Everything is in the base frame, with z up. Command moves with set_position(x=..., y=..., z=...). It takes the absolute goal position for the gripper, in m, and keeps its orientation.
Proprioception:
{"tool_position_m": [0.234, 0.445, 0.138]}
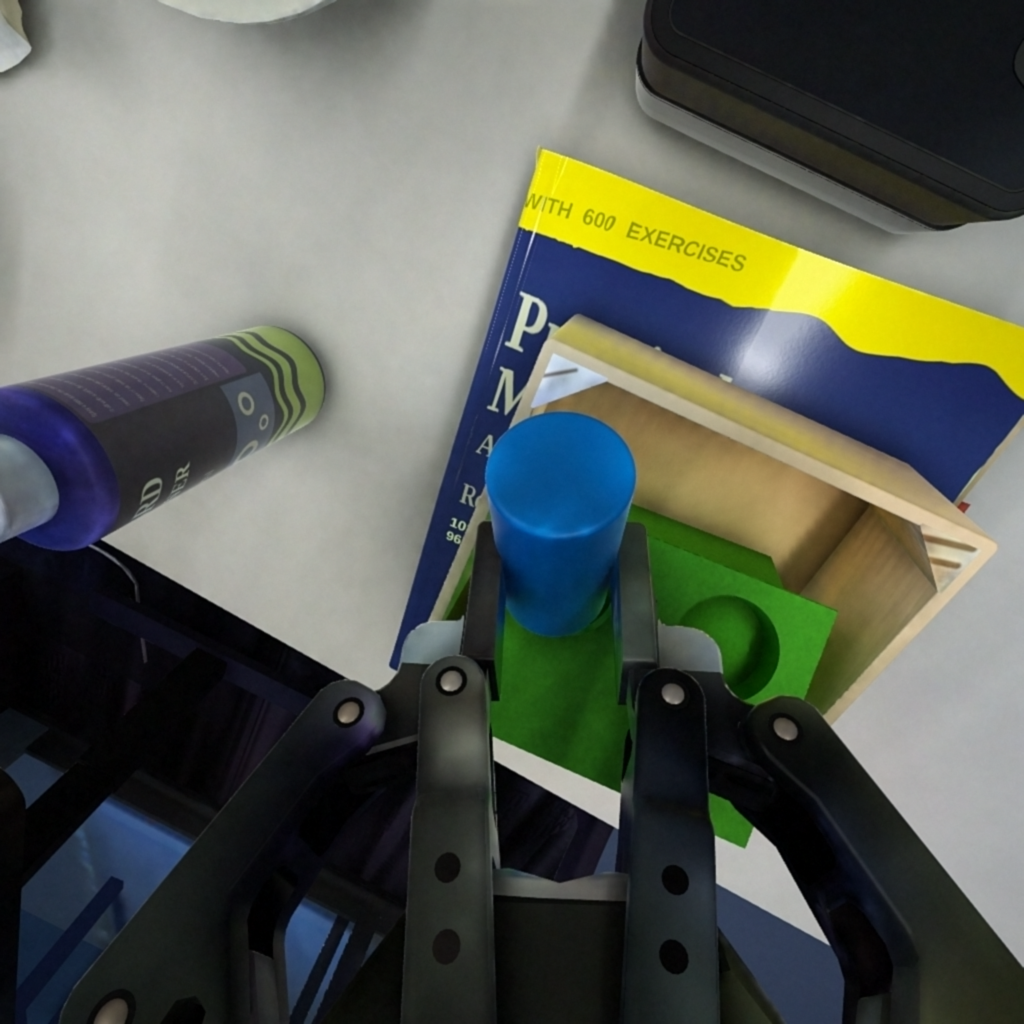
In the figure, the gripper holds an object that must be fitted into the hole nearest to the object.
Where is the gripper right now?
[0.234, 0.445, 0.138]
